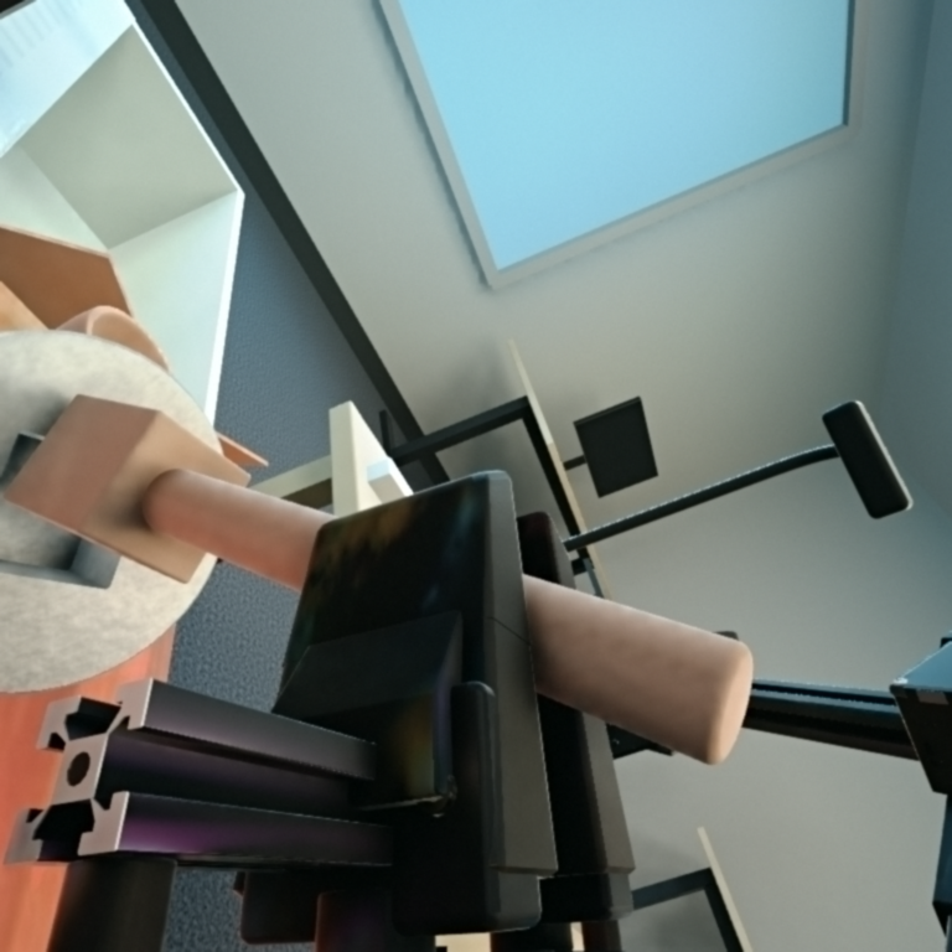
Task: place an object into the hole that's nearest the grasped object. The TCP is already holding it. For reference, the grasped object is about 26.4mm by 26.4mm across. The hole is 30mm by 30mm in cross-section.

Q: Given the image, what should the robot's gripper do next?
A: Tilt the object's back end 4.1° toward the viewer, pivoting on its leading end. Twist it 13.4° anticlockwise, as seen from its back end. Move the object 10.2 mm toward the bottom of the picture. Then push it straight in.
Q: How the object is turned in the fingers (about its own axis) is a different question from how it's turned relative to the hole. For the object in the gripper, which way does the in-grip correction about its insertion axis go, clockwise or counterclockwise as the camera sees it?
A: counterclockwise
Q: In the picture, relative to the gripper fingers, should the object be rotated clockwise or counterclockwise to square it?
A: It should be rotated counterclockwise.
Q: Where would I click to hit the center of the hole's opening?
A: (67, 514)
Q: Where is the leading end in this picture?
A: (92, 473)
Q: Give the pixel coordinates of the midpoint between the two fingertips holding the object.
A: (440, 524)
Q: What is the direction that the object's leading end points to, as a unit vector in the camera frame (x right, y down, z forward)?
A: [-0.81, -0.17, 0.56]
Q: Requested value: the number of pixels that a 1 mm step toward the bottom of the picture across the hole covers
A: 4.6
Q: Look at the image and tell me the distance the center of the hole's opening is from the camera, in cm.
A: 17.7 cm
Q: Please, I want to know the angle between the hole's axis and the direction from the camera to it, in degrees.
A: 23.0°
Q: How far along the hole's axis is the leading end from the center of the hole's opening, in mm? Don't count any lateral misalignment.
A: 3.5 mm
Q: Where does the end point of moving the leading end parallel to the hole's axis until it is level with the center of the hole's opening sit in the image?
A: (85, 472)
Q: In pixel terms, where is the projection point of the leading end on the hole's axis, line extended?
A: (73, 516)
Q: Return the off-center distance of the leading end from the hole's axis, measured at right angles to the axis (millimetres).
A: 10.2 mm
